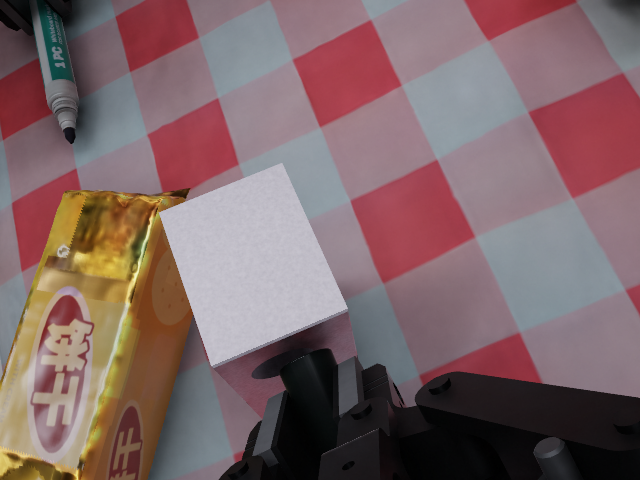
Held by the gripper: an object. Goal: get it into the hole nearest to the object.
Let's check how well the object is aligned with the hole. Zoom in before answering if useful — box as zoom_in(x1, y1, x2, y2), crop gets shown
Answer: zoom_in(180, 290, 350, 460)
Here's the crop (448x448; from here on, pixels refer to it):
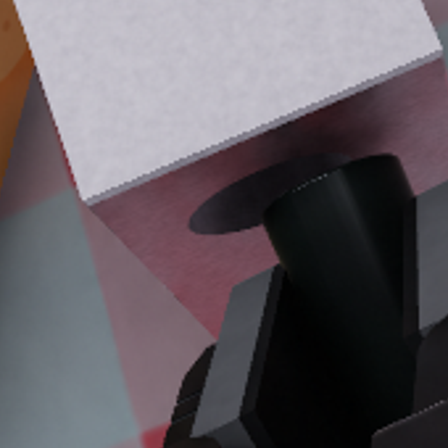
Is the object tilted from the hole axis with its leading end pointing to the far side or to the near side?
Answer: Near side
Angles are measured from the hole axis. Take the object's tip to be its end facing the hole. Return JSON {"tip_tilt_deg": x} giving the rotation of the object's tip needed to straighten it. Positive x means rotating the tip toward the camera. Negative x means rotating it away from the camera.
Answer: {"tip_tilt_deg": -4.5}
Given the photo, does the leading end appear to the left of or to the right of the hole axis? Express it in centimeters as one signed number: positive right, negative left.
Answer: 0.6
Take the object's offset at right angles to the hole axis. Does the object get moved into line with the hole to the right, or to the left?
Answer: left
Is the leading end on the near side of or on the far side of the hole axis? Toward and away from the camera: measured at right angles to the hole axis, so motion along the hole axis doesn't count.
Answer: Near side
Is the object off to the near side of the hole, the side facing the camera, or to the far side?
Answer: near
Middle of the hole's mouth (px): x=271, y=194
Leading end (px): x=329, y=186
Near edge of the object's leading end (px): x=324, y=170
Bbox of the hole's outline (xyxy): [188, 152, 352, 235]
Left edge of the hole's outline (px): x=189, y=228
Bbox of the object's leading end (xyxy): [259, 151, 398, 220]
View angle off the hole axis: 73.0 degrees
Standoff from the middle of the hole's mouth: 0.3 cm
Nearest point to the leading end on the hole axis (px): x=279, y=216
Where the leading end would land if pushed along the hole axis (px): x=320, y=164
